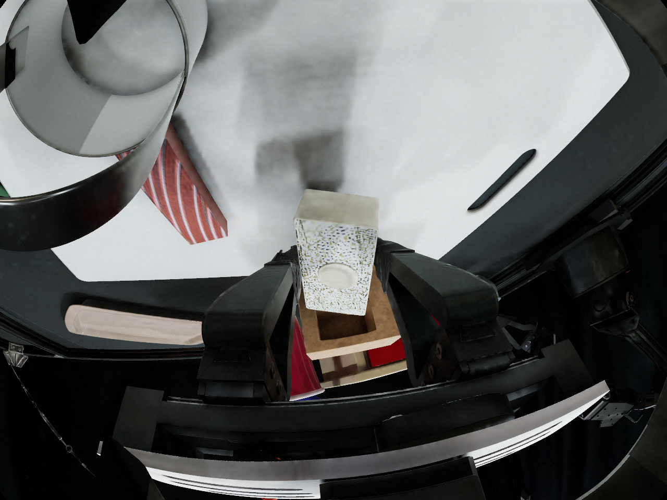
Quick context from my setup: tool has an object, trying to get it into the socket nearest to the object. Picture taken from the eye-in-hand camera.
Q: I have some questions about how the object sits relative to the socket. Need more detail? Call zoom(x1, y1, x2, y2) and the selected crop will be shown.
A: zoom(210, 150, 420, 360)
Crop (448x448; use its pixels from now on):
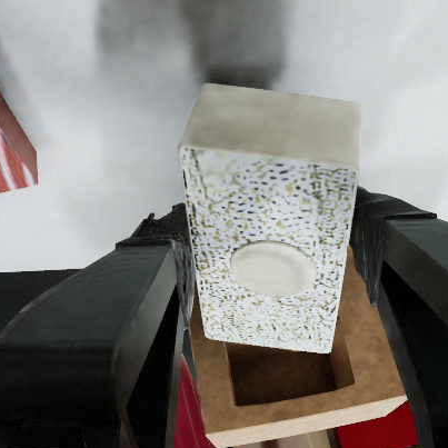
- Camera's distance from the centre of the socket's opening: 18.6 cm
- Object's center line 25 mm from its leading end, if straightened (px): (273, 286)
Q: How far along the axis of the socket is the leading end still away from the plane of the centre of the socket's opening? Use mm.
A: Can't tell exactly when looking along the axis: roughly 2 to 21 mm. A side view would settle it.
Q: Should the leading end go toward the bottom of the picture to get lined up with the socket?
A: Yes
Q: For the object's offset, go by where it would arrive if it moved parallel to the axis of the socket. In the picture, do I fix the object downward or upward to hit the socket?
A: Fix it downward in the picture.
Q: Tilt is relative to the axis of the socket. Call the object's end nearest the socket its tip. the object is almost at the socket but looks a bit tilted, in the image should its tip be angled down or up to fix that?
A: its tip should be angled up.
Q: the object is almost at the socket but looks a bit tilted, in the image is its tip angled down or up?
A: its tip is angled down.
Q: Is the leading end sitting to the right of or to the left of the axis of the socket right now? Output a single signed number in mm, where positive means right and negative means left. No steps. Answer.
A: -5
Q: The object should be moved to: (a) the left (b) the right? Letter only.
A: b
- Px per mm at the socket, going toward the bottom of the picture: 3.2
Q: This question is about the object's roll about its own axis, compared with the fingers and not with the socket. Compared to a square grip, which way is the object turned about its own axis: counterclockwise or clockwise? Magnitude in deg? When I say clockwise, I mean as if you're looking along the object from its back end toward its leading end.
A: 13.6° clockwise
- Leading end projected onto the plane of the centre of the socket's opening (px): (272, 326)
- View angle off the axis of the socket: 13.1°
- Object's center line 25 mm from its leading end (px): (272, 263)
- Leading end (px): (272, 315)
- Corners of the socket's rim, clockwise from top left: (222, 336), (339, 315), (356, 386), (235, 409)
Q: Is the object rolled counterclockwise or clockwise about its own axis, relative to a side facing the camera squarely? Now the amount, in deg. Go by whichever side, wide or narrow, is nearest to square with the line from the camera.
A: 7.7° clockwise
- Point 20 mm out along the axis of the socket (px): (291, 345)
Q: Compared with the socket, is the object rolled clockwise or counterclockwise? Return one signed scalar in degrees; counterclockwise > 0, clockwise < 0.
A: -19.0
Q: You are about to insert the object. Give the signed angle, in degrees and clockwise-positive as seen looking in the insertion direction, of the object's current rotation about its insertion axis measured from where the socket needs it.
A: +19.0°
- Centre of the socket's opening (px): (288, 361)
